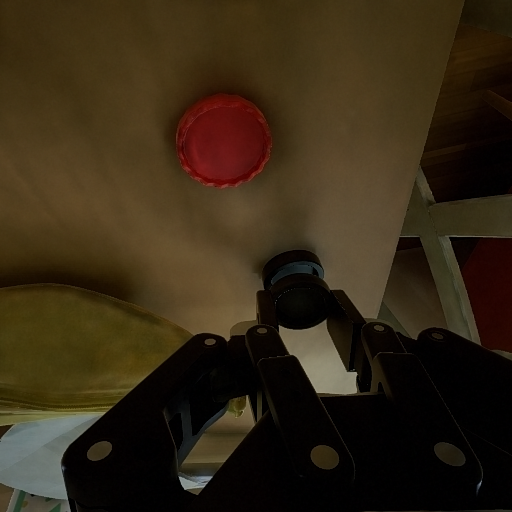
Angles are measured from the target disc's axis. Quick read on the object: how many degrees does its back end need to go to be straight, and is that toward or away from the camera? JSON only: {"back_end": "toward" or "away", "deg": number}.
{"back_end": "away", "deg": 15}
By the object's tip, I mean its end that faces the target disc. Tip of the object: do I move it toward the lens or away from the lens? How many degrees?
Toward the lens, 15°
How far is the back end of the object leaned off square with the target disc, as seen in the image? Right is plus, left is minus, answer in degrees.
-6°
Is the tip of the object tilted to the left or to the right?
The tip is tilted to the right.
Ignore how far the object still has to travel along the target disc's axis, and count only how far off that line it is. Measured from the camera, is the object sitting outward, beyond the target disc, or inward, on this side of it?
Outward
